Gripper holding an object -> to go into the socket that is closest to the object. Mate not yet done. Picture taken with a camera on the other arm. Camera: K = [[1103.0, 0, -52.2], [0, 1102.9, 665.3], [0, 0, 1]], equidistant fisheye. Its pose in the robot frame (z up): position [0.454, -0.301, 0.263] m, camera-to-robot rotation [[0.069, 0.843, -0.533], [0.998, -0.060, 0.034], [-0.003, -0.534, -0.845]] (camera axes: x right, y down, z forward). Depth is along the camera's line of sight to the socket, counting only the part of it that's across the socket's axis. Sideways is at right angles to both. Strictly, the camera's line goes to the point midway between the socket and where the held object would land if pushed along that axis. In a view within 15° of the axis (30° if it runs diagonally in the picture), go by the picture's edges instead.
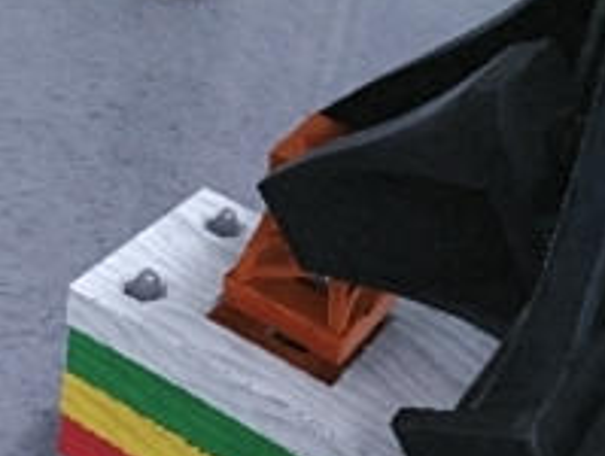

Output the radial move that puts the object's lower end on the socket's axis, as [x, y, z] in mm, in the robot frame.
[2.1, -3.6, 0.0]
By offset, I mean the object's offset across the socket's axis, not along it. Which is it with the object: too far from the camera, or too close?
Too far from the camera, 3.5 mm.
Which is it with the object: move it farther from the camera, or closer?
Move it closer to the camera, 3.5 mm.
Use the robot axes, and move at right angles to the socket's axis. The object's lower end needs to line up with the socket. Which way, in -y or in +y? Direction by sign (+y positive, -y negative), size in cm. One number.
-0.36
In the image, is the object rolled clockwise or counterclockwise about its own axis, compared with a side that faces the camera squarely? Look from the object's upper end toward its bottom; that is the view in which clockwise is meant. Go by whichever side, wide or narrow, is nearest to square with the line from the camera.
Clockwise
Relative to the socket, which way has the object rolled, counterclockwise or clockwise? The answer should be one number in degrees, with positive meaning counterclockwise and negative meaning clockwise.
-3
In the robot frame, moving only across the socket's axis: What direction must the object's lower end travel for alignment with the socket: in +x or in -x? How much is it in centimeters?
0.21 cm +x
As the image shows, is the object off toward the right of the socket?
Yes
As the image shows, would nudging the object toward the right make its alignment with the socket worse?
Yes
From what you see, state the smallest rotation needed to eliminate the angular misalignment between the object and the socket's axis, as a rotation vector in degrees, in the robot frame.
[-11, -6, 0]
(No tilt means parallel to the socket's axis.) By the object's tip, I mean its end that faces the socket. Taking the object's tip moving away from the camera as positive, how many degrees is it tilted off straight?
10°
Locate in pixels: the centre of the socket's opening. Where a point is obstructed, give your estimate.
(299, 314)
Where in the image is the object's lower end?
(316, 294)
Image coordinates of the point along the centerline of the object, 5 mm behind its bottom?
(318, 278)
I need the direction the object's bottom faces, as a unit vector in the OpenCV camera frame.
[0.19, 0.42, 0.89]
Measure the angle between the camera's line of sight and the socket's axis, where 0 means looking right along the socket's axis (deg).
53
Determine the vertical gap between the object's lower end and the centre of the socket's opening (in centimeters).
0.41
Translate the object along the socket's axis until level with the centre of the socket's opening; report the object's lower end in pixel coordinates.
(312, 308)
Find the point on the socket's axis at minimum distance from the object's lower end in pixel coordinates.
(303, 300)
